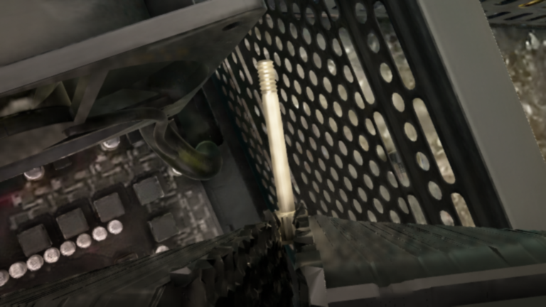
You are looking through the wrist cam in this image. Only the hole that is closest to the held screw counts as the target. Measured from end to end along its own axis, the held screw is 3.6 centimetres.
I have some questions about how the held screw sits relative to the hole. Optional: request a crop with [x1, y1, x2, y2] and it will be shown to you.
[130, 0, 400, 270]
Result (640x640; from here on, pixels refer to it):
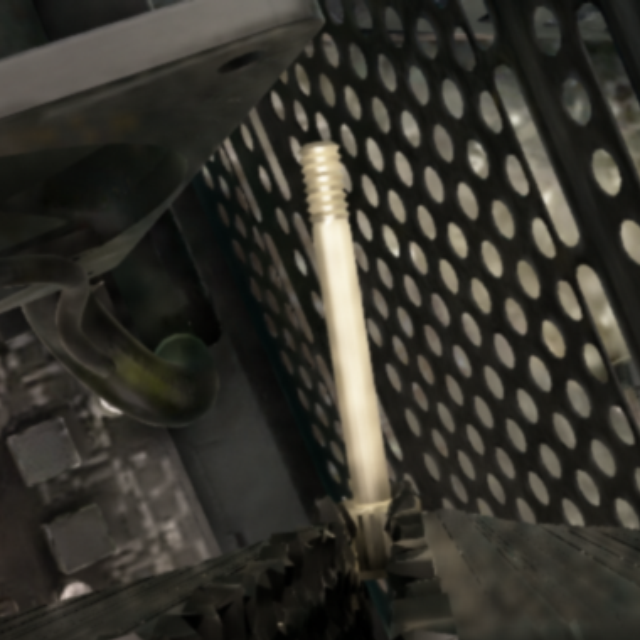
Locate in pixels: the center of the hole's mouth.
[240, 61]
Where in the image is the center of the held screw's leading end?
[317, 143]
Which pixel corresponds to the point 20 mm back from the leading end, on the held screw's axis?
[354, 382]
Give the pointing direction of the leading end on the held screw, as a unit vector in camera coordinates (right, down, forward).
[-0.15, -0.99, -0.03]
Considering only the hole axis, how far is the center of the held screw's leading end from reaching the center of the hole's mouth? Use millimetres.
8 mm
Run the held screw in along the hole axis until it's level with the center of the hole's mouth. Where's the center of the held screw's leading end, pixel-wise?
[277, 49]
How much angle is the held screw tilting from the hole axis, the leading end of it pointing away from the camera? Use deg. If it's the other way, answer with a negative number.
1
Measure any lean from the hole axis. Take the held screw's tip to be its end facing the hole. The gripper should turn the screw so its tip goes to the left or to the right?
So the tip goes to the left.
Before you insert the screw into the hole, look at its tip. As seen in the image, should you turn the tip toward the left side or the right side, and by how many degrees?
The left side, 14 degrees
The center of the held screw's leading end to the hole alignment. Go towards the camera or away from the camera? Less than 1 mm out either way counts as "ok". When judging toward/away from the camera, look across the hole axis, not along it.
towards
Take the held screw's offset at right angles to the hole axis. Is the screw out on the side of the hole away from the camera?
Yes
